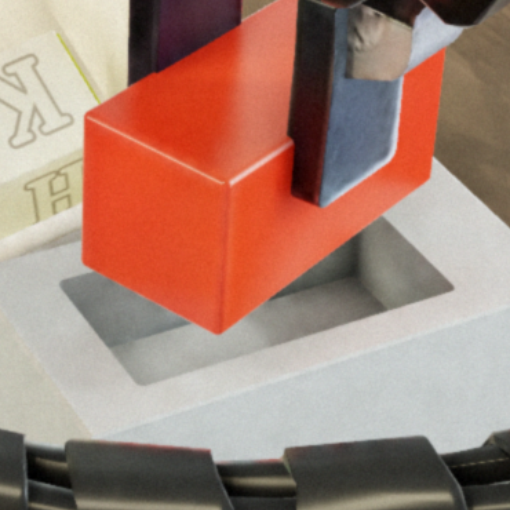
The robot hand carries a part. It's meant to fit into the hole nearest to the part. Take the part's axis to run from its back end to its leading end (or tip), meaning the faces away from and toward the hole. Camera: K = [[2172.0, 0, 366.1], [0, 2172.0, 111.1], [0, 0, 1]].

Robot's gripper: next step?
Turn the part 23° clockwise, as seen from its back end. Move the part 4 mm to the near side. Then push it straight in.
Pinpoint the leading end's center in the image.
(262, 222)
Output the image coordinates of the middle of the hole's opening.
(259, 285)
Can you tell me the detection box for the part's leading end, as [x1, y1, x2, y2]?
[78, 118, 432, 342]
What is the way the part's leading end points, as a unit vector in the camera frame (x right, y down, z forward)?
[-0.09, 0.84, 0.54]
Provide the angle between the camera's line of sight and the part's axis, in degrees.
54
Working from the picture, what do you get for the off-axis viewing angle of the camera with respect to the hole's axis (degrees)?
53
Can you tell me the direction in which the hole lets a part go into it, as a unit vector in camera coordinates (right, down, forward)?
[-0.09, 0.84, 0.53]
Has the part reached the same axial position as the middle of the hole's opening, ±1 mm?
no
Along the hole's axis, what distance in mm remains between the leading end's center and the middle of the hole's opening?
11 mm
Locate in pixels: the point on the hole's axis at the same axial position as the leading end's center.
(263, 234)
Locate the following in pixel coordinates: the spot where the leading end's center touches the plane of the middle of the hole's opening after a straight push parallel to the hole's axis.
(258, 273)
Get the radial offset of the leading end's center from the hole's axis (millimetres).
4
